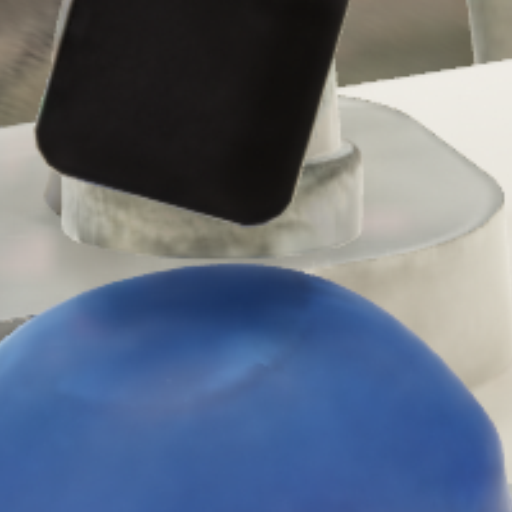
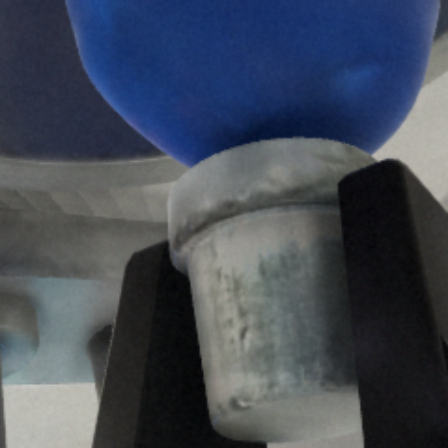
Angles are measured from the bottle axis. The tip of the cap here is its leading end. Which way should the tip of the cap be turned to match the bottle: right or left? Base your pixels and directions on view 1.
Right
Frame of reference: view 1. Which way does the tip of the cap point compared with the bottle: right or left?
Left
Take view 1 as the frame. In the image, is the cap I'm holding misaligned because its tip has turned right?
No
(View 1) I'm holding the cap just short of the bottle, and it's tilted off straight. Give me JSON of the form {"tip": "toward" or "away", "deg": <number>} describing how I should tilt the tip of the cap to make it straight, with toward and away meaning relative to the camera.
{"tip": "away", "deg": 9}
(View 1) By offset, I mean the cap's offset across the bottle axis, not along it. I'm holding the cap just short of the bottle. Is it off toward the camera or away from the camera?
It's off away from the camera.
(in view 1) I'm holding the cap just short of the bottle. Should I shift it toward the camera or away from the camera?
I should shift it toward the camera.
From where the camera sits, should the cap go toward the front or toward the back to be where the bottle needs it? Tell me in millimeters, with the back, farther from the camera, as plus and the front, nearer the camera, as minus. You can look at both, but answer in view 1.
-4.1 mm
